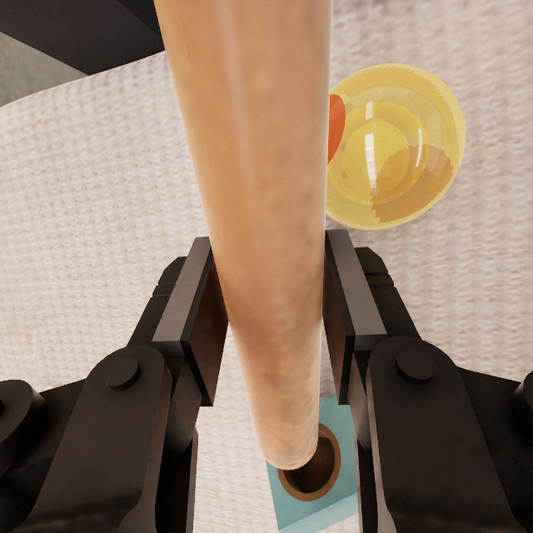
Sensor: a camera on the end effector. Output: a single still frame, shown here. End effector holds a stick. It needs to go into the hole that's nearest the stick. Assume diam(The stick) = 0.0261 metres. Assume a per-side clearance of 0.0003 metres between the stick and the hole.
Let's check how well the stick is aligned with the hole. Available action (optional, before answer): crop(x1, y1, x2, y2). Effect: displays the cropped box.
crop(90, 243, 380, 533)
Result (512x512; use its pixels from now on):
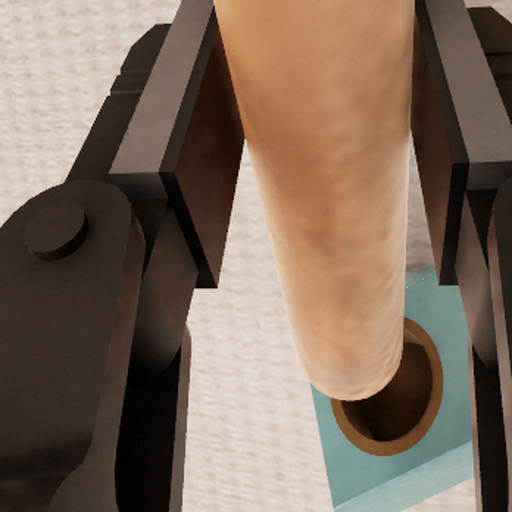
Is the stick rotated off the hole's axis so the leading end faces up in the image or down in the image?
Down
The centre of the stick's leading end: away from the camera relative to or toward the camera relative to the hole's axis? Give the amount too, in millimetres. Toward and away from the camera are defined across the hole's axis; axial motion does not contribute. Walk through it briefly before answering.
Leading end at [348, 341], hole at [383, 379]
Gap along the axis ≈ 19.7 mm
Pushed straight in, it lands at [383, 368]
Its miss has a component of 5.6 px away from the camera
Scale that way ≈ 3.59 px/mm
Offset = 5.6 / 3.59 = 1.6 mm
=> Away, 1.6 mm
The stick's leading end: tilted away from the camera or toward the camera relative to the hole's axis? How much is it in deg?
Away, 19°
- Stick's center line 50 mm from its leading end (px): [336, 221]
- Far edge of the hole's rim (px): [347, 351]
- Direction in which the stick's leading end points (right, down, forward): [0.09, 0.79, 0.60]
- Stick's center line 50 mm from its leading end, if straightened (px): [227, 248]
